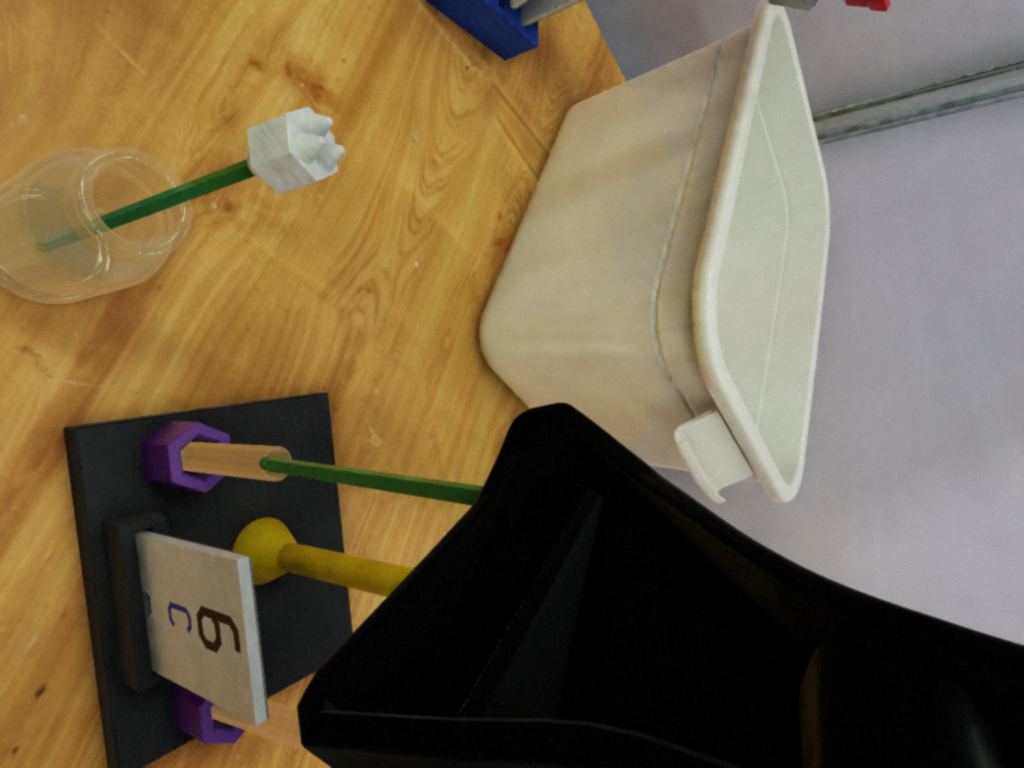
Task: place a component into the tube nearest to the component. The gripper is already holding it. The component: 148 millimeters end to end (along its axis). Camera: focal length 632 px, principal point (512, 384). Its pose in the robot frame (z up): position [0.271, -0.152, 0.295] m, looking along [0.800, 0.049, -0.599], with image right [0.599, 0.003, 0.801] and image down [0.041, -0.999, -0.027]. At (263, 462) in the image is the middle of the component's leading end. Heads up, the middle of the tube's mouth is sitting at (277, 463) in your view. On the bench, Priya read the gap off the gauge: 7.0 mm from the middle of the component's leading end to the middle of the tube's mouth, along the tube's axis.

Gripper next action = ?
Tilt the component's back end 3° away from the camera, pivoting on its leading end. Shift the component 10.0 mm away from the camera. Then push it straight in.
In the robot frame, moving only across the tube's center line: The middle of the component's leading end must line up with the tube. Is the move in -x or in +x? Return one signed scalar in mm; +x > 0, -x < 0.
9.9
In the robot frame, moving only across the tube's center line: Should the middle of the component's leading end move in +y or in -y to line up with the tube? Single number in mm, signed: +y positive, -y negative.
-1.2
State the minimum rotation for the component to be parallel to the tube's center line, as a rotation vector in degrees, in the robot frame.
[-2, 3, 0]
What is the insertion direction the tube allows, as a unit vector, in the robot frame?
[0.00, 0.00, -1.00]
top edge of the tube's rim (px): (279, 449)
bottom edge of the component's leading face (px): (262, 469)
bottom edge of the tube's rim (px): (274, 478)
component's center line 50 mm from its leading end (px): (350, 476)
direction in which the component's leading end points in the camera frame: [-0.76, 0.00, 0.65]
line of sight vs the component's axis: 29°
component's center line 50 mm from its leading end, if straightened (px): (359, 471)
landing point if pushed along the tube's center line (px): (251, 461)
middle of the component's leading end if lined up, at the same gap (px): (288, 464)
